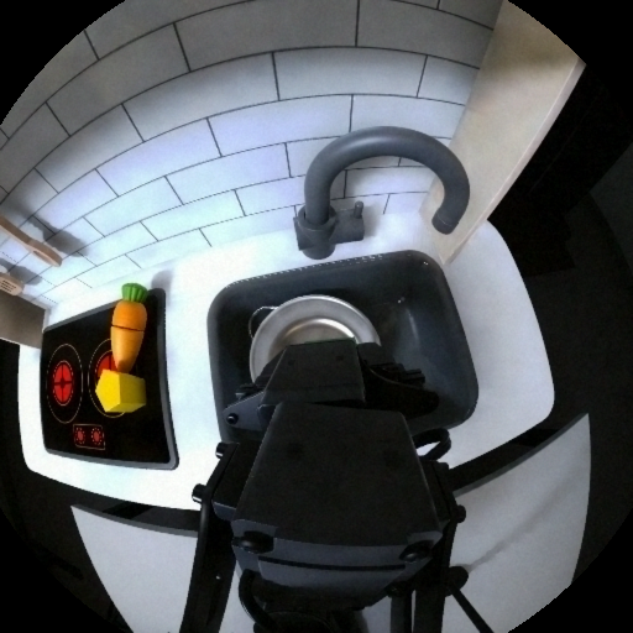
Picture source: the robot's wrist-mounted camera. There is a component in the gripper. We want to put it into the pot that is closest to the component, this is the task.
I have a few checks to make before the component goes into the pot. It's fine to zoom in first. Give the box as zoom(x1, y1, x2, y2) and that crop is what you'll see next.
zoom(210, 260, 470, 520)
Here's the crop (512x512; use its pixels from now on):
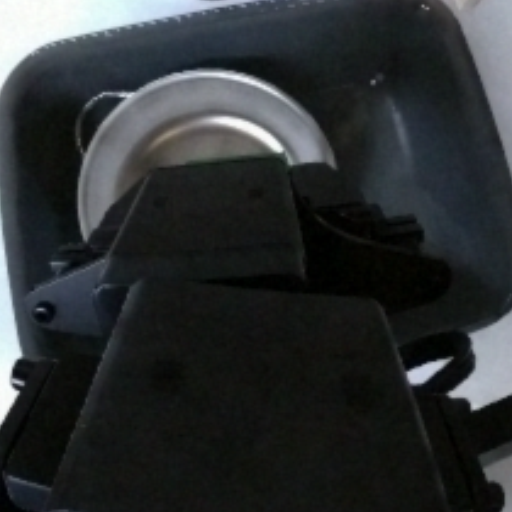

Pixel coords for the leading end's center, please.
[239, 190]

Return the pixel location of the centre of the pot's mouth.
[207, 193]

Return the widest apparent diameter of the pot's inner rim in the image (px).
251

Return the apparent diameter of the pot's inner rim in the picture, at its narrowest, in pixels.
245

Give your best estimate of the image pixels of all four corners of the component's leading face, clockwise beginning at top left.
[187, 160], [284, 151], [290, 218], [195, 227]

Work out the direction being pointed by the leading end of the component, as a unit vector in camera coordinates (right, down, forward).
[0.09, -0.07, 0.99]

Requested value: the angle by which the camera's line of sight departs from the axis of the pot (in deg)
8

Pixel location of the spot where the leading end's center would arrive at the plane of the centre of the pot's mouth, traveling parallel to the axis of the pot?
[237, 202]

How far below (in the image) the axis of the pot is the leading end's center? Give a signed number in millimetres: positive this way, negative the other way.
4

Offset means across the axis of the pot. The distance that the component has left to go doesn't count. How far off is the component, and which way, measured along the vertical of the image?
4 mm toward the bottom

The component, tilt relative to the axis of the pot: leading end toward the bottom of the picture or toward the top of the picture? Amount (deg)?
Hard to tell from this view: probably between 35° up and 13° down. A closer look or another angle would help.

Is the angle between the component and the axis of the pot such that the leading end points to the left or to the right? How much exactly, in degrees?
Hard to tell from this view: probably between 26° left and 22° right. I'd look again from closer, or from another side.
